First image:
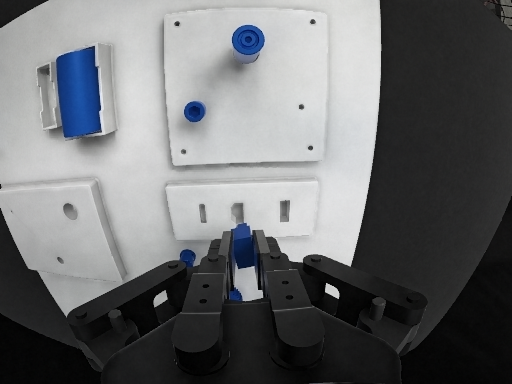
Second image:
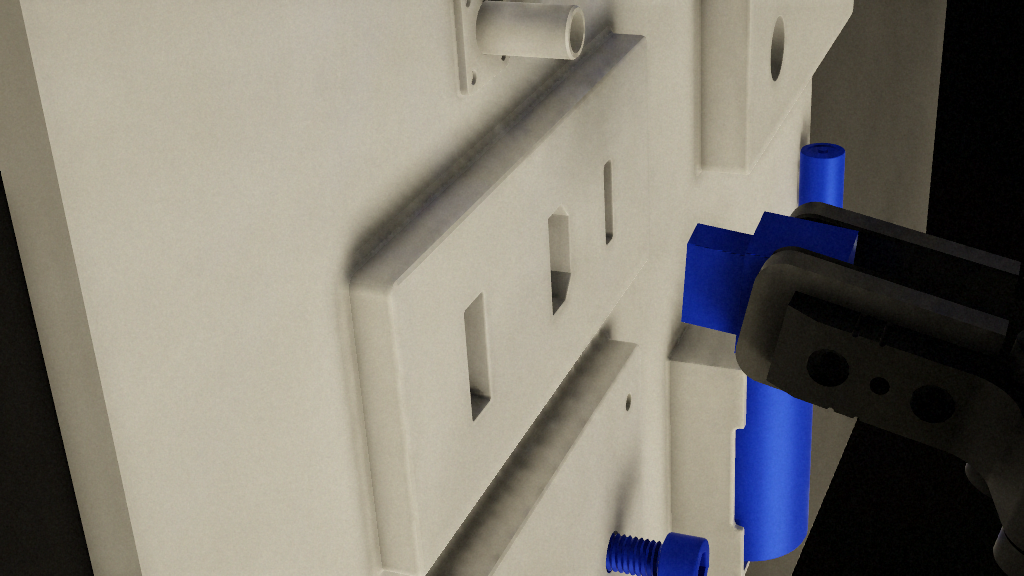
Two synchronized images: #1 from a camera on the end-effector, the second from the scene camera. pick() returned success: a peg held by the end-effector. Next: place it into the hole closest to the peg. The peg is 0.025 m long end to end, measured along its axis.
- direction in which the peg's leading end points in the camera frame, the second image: [-0.93, -0.22, 0.30]
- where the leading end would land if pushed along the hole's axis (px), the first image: [242, 216]
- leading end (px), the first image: [243, 234]
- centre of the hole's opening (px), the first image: [236, 213]
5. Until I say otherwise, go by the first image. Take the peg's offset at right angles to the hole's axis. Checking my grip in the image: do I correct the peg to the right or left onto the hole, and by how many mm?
Left, 4.4 mm
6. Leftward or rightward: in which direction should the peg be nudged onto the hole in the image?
Leftward
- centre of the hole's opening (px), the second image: [561, 256]
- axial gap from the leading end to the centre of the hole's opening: 24.9 mm
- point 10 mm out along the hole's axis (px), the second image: [614, 262]
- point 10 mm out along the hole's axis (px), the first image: [236, 220]
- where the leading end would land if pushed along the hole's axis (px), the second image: [551, 253]
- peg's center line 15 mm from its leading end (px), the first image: [243, 245]
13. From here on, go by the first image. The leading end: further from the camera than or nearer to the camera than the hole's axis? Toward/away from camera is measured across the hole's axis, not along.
further
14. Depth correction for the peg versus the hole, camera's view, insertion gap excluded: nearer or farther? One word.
nearer
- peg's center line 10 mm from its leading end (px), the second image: [749, 282]
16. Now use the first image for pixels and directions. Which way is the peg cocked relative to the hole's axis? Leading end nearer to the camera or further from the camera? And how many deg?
further, 7 degrees
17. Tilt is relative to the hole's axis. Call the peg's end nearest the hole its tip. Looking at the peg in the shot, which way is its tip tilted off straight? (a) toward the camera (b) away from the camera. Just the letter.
b
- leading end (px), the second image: [691, 269]
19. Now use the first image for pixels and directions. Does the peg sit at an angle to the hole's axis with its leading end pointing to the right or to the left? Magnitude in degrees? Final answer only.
0 degrees
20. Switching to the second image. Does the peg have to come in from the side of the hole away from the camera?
No
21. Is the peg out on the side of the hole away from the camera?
No
